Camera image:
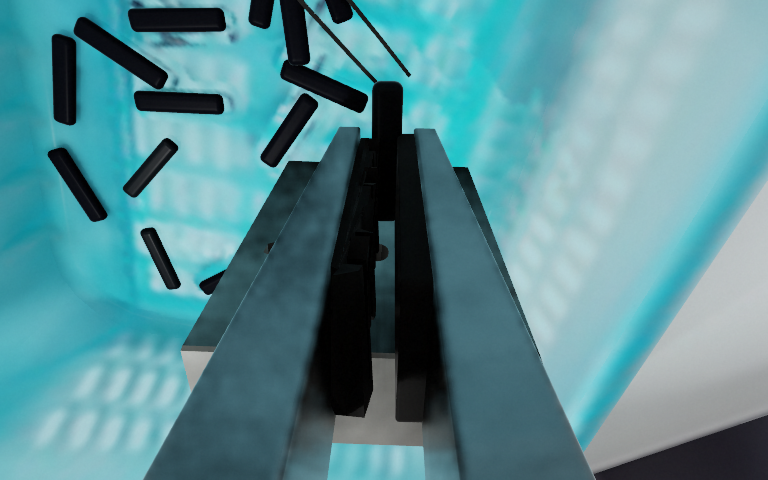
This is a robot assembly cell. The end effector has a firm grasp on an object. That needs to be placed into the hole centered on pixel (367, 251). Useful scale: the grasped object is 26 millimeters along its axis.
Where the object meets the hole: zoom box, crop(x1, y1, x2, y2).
crop(230, 0, 600, 370)
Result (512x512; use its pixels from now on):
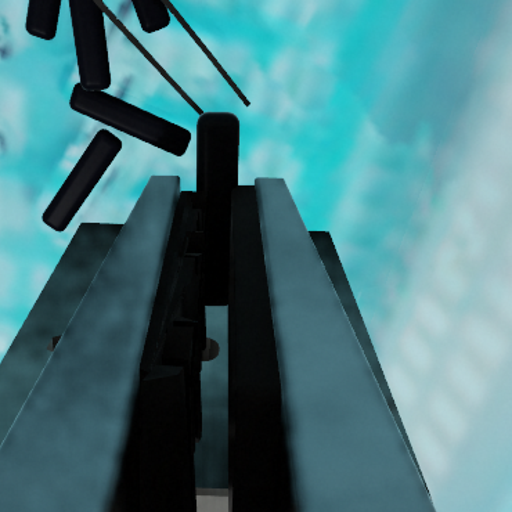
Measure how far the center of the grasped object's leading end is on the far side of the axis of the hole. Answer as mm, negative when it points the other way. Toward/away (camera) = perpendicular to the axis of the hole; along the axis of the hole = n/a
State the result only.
-7
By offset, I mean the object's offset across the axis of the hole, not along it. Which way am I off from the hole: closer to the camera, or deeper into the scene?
Closer to the camera.
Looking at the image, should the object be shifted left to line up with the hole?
Yes
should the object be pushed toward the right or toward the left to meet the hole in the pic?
toward the left
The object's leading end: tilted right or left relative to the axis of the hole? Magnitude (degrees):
Right, 1°
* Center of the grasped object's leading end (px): (214, 303)
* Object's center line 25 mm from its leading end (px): (218, 122)
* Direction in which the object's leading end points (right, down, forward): [-0.02, 0.86, 0.50]
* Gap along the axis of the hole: 12 mm
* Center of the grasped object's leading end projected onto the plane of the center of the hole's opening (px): (212, 373)
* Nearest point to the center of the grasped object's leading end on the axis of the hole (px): (191, 281)
